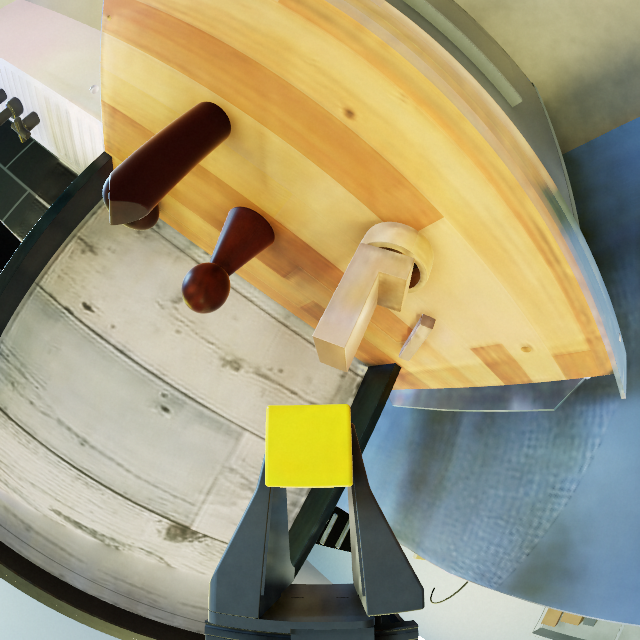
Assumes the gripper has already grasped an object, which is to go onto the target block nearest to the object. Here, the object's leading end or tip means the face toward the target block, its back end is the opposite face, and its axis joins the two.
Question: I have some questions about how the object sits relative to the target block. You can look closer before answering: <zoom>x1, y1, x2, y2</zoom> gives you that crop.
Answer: <zoom>170, 290, 410, 530</zoom>
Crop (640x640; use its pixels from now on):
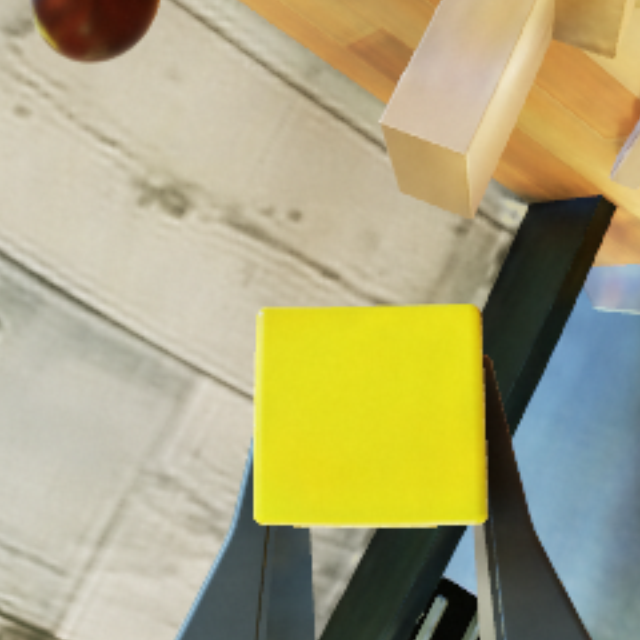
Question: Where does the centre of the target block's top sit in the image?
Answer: [430, 177]
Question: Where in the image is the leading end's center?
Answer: [381, 337]
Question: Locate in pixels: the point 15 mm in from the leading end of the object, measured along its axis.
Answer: [382, 429]
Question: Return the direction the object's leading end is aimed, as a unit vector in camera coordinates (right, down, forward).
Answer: [-0.02, -0.90, 0.43]
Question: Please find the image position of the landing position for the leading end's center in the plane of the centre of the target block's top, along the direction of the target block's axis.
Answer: [453, 187]
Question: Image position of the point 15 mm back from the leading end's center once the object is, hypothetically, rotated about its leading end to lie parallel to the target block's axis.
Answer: [340, 420]
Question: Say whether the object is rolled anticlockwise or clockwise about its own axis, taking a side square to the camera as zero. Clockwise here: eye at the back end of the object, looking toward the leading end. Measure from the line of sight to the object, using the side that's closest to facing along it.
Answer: Anticlockwise
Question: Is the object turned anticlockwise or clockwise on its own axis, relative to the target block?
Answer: Clockwise
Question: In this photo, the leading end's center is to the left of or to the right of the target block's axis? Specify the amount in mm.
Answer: 4 mm right
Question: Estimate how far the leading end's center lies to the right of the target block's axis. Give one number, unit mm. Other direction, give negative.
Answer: 4
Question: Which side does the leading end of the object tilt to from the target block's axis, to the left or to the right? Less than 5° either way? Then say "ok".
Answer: Left
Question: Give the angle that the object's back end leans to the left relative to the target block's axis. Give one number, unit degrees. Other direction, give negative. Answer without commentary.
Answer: -26
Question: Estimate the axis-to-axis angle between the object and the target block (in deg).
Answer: 26
